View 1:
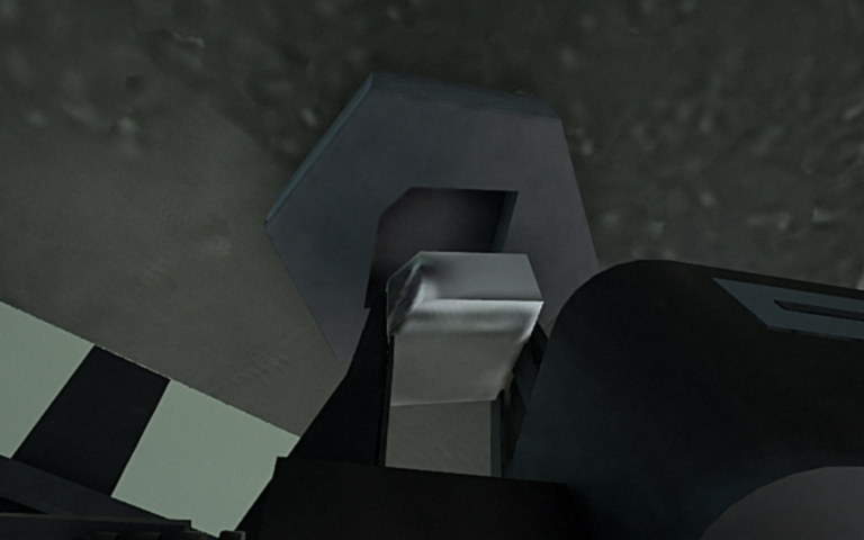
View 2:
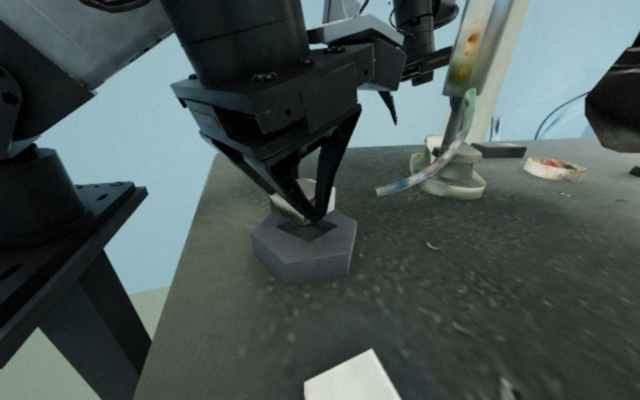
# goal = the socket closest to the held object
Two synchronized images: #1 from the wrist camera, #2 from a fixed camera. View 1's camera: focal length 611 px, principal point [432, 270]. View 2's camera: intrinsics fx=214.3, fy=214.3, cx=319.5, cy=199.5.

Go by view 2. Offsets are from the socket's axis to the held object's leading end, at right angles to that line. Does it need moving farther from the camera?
Yes.
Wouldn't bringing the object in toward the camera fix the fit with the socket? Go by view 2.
No
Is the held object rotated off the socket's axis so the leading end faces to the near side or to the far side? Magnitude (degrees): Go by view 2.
Far side, 3°
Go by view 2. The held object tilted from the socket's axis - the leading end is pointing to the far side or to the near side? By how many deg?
Far side, 3°
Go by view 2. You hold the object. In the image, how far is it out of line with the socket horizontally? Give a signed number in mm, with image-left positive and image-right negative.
+3 mm
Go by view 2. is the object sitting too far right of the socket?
no
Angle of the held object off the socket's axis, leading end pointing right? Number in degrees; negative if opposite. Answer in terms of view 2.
+1
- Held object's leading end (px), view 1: [445, 312]
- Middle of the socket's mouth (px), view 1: [437, 252]
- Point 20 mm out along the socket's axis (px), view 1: [441, 289]
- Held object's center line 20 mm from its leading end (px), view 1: [451, 363]
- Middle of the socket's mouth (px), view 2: [307, 226]
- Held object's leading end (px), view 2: [303, 210]
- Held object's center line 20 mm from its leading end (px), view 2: [302, 188]
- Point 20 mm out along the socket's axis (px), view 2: [307, 206]
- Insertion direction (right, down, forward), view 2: [-0.04, 0.89, 0.45]
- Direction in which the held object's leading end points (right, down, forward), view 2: [-0.02, 0.87, 0.49]
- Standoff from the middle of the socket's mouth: 20 mm
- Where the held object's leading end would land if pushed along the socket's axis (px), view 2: [303, 230]
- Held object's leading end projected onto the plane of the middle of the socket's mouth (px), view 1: [441, 274]
